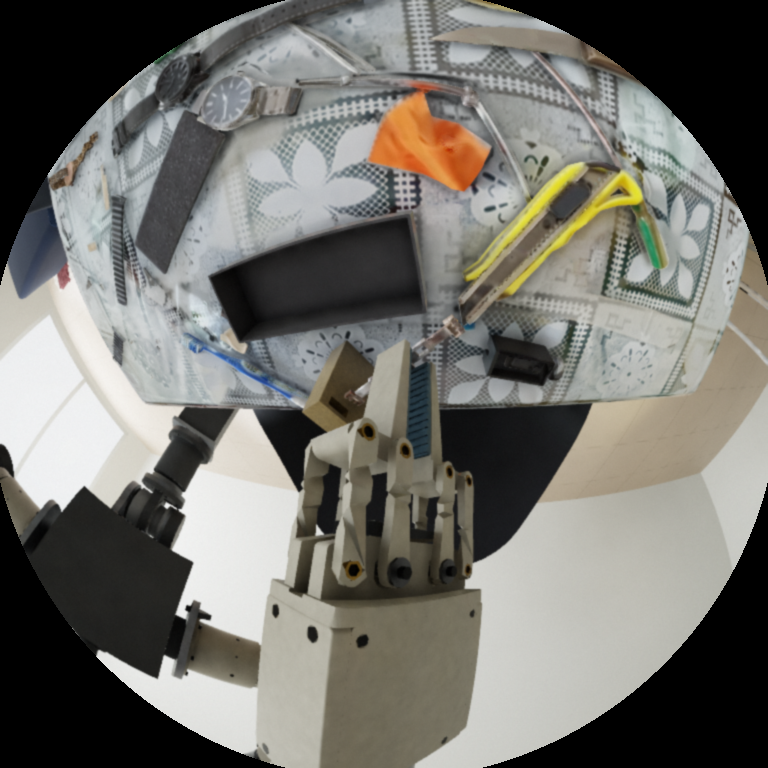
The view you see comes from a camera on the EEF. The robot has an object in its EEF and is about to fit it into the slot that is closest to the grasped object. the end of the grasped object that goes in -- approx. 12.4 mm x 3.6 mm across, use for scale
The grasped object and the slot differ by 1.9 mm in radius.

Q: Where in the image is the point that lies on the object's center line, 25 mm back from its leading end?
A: (379,379)

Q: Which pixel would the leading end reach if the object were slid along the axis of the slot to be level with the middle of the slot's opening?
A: (339,407)

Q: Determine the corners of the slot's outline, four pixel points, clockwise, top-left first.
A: (331,395), (348,410), (346,418), (328,403)

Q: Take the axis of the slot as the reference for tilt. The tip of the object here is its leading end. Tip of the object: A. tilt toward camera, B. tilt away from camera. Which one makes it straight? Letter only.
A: B

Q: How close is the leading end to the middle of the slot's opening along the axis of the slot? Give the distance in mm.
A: 11.5 mm

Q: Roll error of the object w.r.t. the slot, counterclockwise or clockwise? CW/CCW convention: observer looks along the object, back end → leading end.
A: counterclockwise

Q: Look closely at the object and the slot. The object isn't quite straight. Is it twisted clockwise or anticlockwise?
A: anticlockwise

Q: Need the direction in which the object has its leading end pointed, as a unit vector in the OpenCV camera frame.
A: [-0.73, 0.51, 0.46]

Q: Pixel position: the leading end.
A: (351,400)
